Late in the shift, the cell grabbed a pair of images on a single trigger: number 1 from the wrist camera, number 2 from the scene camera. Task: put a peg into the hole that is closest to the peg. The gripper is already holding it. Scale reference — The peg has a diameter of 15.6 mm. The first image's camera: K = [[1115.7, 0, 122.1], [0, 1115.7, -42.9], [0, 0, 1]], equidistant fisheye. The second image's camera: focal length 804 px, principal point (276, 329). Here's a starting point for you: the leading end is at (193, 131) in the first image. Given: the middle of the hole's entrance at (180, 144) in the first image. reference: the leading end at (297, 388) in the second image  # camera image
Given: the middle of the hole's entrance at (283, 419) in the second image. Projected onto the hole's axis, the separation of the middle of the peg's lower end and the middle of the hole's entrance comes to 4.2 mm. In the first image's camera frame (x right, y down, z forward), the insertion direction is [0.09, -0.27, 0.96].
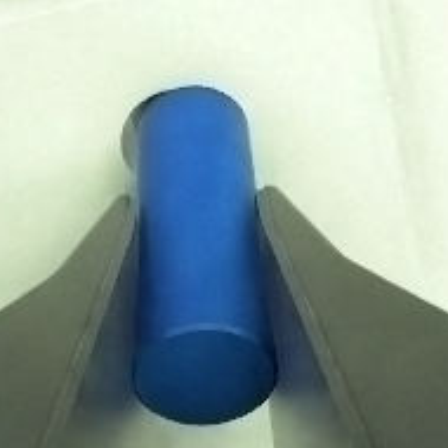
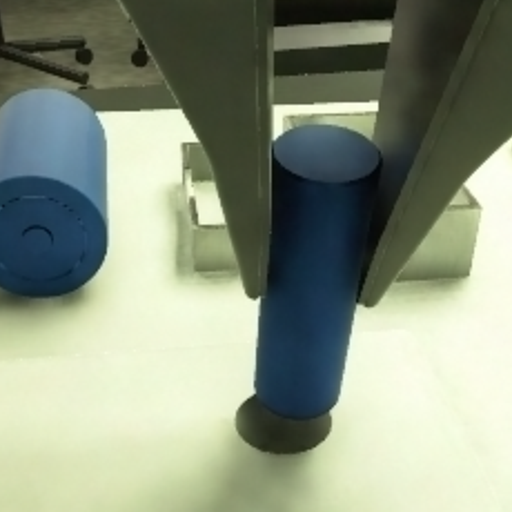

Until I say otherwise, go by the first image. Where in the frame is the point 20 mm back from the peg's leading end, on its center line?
(197, 216)
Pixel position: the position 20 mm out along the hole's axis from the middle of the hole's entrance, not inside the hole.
(173, 209)
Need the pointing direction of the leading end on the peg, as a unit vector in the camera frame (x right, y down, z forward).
[0.03, -0.40, 0.92]
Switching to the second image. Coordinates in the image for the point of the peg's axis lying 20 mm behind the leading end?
(307, 306)
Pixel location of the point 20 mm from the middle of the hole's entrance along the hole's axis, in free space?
(286, 329)
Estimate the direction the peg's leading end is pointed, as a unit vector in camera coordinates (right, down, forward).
[-0.06, 0.71, 0.70]
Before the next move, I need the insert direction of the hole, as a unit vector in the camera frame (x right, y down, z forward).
[-0.02, 0.81, 0.59]
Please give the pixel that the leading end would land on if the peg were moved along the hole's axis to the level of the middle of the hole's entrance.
(296, 405)
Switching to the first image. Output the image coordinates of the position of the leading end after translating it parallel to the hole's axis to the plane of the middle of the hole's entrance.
(194, 119)
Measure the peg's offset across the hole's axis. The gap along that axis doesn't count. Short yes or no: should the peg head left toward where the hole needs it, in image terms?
Yes
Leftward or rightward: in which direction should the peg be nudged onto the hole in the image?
Leftward
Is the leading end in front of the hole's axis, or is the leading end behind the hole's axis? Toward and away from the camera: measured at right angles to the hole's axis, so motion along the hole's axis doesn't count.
In front
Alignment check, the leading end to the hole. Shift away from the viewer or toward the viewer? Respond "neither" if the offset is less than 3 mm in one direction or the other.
Away
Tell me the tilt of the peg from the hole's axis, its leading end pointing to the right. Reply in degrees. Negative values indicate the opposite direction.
-4
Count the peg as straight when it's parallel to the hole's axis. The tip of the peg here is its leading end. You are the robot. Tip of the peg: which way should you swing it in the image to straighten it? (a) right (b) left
a
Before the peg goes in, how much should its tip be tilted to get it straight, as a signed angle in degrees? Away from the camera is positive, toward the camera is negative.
+8°
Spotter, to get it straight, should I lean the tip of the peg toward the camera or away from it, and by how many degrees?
Away from the camera, 8°
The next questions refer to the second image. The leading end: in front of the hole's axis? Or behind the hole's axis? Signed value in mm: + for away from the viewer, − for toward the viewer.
4.0
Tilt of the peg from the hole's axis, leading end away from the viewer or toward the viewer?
Away
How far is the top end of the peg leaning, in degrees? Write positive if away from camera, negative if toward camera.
-8°
